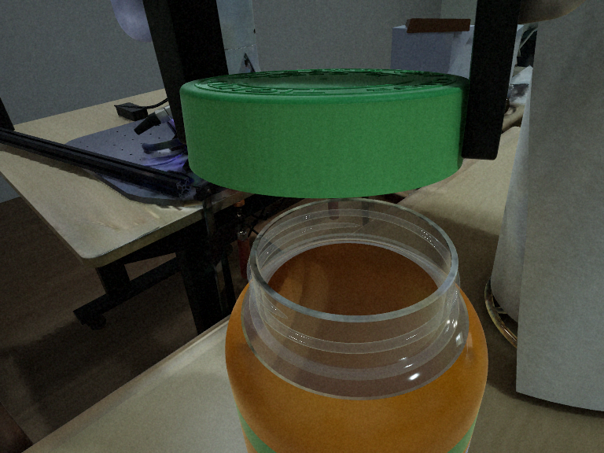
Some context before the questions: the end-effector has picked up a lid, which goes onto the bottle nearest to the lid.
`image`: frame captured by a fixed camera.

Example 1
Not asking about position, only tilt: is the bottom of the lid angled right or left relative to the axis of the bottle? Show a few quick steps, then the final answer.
Bottom at (323, 151)
10 mm back along its center line: (323, 112)
If it were straight, that would be at (322, 114)
The difference has a component of 1.1 px right
At about 3.91 px/mm, that's 1.1 / 3.91 = 0.3 mm
Its tail end leans asin(0.3 / 10) = 2° that way, so its bottom points left
=> Left

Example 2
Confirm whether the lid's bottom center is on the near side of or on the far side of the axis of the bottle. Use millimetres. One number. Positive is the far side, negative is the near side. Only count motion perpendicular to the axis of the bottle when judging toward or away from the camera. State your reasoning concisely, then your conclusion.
Bottom at (323, 151), bottle at (350, 246)
Gap along the axis ≈ 30.0 mm
Pushed straight on, it lands at (326, 242)
Its miss has a component of 3.7 px to the far side
Scale that way ≈ 1.89 px/mm
Offset = 3.7 / 1.89 = 2.0 mm
=> 2.0

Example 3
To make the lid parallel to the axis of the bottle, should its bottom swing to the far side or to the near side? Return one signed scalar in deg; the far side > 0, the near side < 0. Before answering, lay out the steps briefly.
If it were straight, the lid would be seen about 68° from end-on
It's seen about 75° from end-on
Its tail end leans 75 - 68 = 7° to the far side, so its bottom points to the near side
=> 7

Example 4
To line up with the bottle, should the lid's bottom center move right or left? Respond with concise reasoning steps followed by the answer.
Bottom at (323, 151), bottle at (350, 246)
Gap along the axis ≈ 30.0 mm
Pushed straight on, it lands at (326, 242)
Its miss has a component of 24.1 px left
Scale that way ≈ 3.29 px/mm
Offset = 24.1 / 3.29 = 7.3 mm
=> Right
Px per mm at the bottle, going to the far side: 1.9
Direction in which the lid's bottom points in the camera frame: [0.02, 0.91, 0.42]
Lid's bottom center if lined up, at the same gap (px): (351, 153)
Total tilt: 8°
